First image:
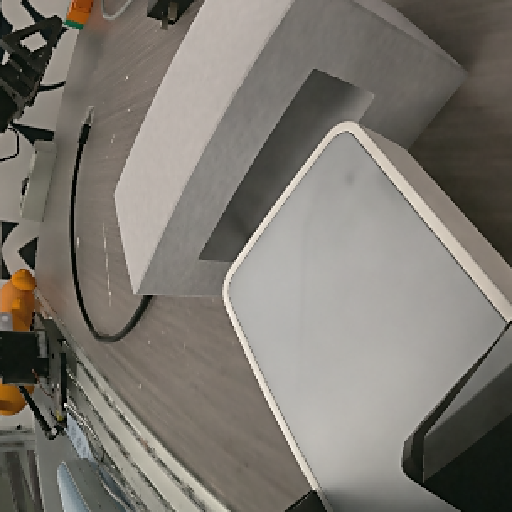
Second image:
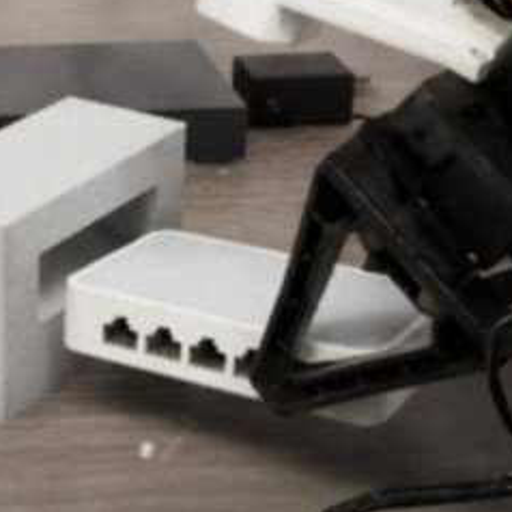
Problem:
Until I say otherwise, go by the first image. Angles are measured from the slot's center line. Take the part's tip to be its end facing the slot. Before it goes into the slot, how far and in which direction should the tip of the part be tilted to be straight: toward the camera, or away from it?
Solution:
3° toward the camera
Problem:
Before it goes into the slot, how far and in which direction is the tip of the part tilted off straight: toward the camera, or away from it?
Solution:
3° away from the camera
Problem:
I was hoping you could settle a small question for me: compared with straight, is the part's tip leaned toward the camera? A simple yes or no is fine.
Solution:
No
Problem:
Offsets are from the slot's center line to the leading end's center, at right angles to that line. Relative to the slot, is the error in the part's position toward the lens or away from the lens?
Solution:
Away from the lens
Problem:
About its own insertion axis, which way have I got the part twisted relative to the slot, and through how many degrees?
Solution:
Clockwise, through 6 degrees.
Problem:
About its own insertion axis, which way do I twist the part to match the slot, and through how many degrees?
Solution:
Counterclockwise, through 6 degrees.
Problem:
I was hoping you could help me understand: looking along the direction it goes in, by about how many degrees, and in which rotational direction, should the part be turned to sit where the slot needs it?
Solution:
6° counterclockwise
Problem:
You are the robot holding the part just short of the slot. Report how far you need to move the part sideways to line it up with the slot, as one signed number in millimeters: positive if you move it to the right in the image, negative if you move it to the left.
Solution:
-0.8 mm
